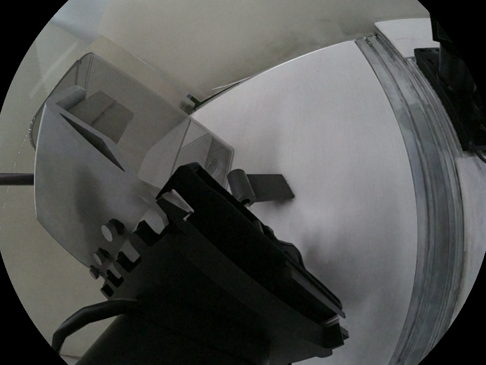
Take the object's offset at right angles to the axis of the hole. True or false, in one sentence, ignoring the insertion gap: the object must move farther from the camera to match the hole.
True, it must move farther from the camera.
